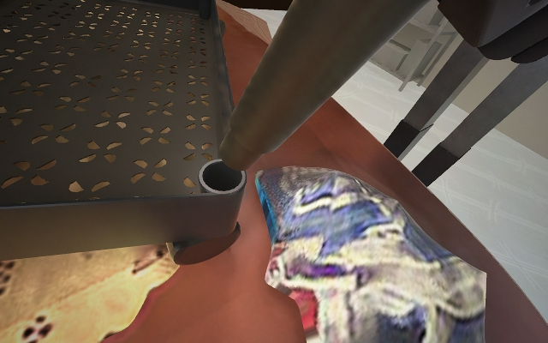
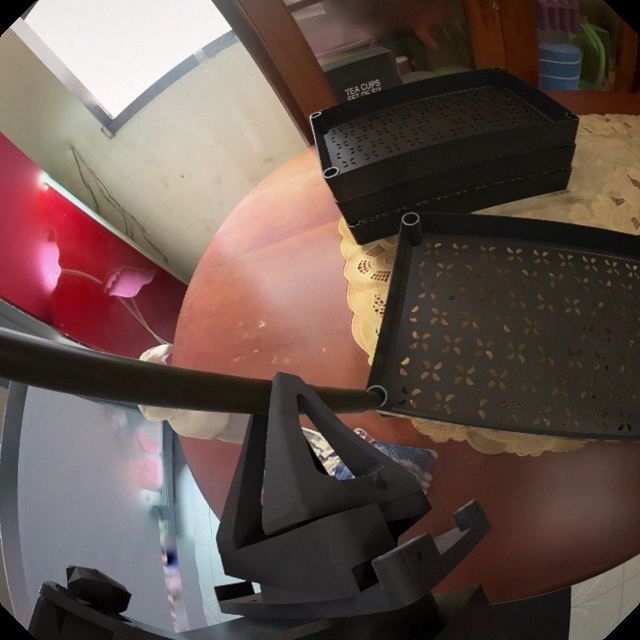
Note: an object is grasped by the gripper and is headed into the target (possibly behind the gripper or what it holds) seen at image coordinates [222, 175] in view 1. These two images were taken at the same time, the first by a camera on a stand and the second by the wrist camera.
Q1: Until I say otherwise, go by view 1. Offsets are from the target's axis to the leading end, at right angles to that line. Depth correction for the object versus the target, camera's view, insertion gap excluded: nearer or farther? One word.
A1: nearer
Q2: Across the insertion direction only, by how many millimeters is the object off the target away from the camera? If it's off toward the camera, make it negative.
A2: +2.5 mm
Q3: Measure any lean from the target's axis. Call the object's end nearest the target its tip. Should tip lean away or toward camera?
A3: toward
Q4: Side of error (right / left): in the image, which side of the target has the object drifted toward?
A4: Right
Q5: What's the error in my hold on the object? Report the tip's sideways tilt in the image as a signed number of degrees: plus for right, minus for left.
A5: -15°
